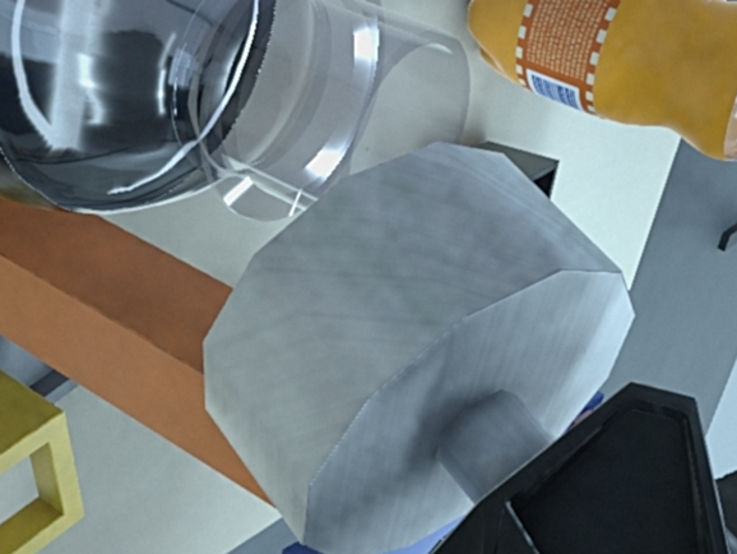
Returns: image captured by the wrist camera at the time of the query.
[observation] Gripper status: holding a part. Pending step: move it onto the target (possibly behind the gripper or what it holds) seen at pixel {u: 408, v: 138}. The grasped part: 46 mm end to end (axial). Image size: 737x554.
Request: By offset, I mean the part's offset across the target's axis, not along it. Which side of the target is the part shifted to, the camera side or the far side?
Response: The camera side, 12.4 mm.
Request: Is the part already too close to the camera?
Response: Yes
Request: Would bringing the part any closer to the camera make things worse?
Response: Yes
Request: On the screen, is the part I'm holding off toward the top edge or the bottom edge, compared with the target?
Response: bottom
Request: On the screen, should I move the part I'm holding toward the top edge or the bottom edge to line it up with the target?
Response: top
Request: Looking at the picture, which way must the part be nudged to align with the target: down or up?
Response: Up
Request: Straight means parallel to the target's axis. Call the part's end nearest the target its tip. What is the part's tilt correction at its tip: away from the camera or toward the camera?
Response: The tip needs 6° toward the camera.
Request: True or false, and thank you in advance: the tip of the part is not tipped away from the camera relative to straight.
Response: False
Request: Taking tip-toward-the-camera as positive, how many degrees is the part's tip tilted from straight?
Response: -6 degrees
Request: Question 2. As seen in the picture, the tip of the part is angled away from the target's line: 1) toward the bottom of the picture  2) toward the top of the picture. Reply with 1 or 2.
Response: 2
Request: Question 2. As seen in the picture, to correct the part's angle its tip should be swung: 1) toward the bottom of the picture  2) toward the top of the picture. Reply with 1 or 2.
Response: 1
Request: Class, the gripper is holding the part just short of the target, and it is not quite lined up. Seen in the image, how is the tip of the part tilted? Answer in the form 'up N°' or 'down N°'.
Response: up 19°
